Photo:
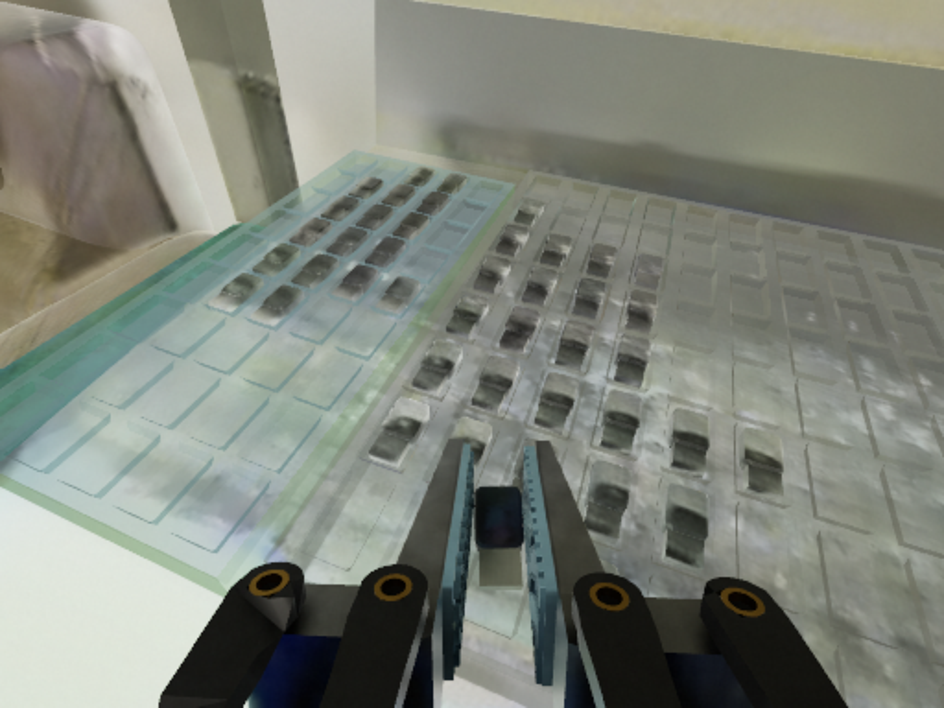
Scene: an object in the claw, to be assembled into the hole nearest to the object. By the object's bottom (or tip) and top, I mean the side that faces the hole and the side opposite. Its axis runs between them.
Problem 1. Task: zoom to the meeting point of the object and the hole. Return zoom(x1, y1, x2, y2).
zoom(300, 438, 570, 708)
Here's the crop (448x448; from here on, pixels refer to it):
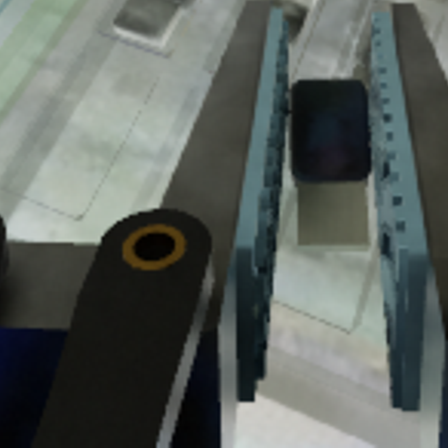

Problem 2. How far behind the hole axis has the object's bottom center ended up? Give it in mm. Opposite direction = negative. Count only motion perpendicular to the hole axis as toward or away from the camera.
3.4

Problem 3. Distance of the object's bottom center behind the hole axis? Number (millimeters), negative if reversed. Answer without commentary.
3.4
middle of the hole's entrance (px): (333, 221)
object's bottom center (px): (330, 168)
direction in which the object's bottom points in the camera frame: [0.04, 0.64, 0.77]

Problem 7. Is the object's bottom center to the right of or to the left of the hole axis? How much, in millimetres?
2.5 mm left

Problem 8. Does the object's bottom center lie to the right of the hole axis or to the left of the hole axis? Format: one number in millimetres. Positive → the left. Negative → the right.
2.5
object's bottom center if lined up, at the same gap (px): (340, 189)
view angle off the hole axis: 23 degrees
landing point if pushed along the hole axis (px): (324, 201)
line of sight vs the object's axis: 19 degrees
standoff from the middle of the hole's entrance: 14.1 mm
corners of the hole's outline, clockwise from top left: (314, 125), (405, 158), (357, 336), (252, 292)

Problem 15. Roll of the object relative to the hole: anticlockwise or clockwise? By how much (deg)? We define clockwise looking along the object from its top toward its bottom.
20 degrees anticlockwise
